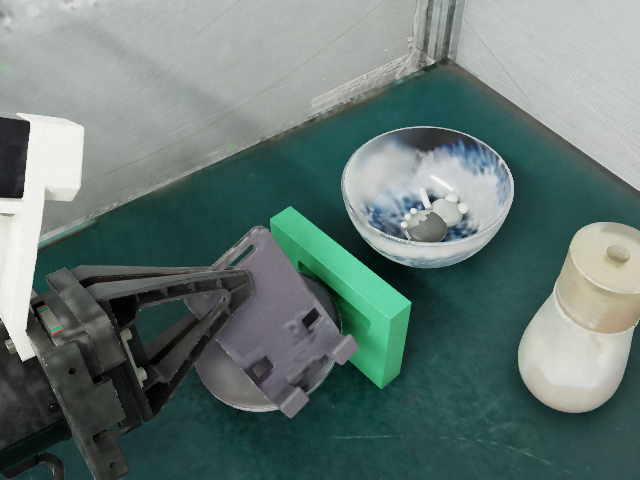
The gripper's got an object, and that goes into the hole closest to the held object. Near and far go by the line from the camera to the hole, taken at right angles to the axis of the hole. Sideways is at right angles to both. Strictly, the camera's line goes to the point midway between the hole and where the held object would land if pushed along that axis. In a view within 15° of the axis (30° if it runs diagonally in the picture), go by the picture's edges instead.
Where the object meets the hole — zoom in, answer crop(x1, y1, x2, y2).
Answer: crop(150, 170, 400, 420)
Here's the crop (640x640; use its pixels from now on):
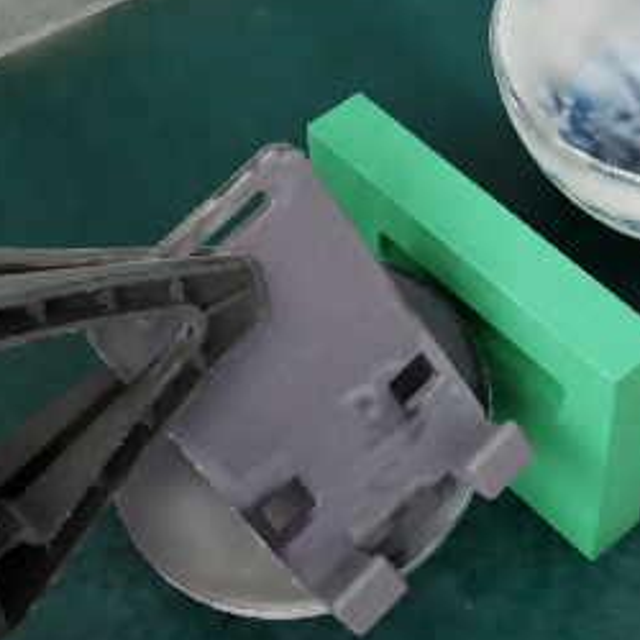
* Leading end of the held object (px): (436, 293)
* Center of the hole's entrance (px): (468, 317)
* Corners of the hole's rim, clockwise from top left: (378, 228), (565, 386), (563, 412), (379, 254)
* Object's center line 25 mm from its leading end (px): (359, 368)
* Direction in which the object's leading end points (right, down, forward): [0.69, -0.67, 0.27]
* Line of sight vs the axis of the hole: 65°
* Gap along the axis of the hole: 3.3 mm
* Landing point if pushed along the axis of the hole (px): (446, 286)
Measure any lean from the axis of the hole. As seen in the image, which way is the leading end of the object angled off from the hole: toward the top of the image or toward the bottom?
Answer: top
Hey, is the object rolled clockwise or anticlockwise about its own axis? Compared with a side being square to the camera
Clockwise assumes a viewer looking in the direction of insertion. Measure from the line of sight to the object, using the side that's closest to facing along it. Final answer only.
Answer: Anticlockwise
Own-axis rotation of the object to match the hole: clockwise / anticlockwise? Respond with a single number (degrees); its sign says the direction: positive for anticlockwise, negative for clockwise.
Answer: 1
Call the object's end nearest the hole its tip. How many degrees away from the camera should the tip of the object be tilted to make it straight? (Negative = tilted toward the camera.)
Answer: 12°
